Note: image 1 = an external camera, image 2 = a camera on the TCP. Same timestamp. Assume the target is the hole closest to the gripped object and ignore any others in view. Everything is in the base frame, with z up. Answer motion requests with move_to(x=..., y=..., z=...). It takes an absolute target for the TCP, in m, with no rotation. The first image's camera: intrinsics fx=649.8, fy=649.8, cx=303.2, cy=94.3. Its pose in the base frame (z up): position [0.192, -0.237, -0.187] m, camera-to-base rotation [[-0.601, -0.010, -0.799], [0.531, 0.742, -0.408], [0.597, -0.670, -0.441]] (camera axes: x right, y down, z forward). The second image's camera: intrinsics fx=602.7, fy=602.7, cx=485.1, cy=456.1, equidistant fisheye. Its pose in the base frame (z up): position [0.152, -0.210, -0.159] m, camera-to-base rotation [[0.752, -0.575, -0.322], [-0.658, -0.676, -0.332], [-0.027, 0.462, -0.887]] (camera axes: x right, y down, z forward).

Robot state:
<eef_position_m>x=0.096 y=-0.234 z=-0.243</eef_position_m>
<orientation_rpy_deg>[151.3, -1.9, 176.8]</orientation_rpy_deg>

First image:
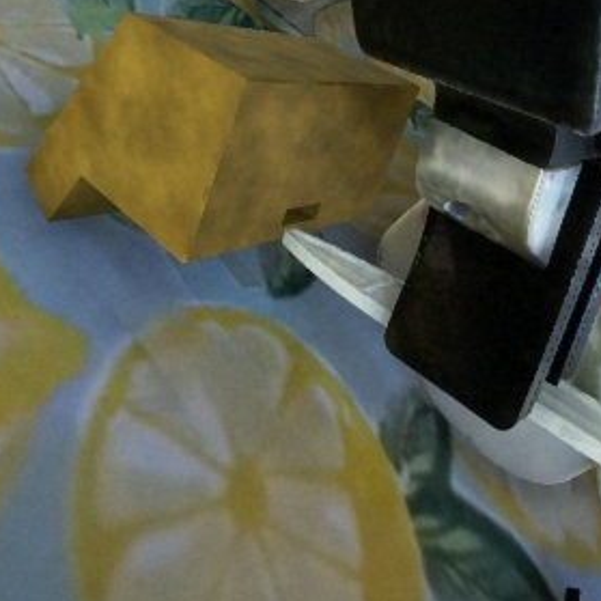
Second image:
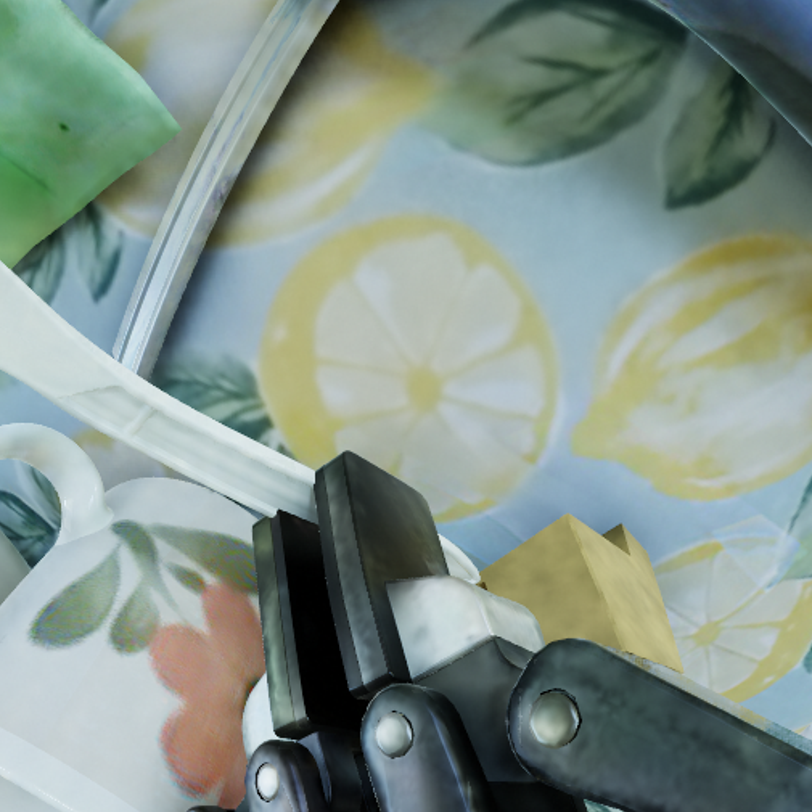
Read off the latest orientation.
[151.3, -1.9, 176.8]
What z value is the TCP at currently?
-0.243 m
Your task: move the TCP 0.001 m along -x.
move_to(x=0.095, y=-0.234, z=-0.243)
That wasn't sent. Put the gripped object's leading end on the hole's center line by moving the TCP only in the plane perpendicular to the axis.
move_to(x=0.092, y=-0.235, z=-0.240)
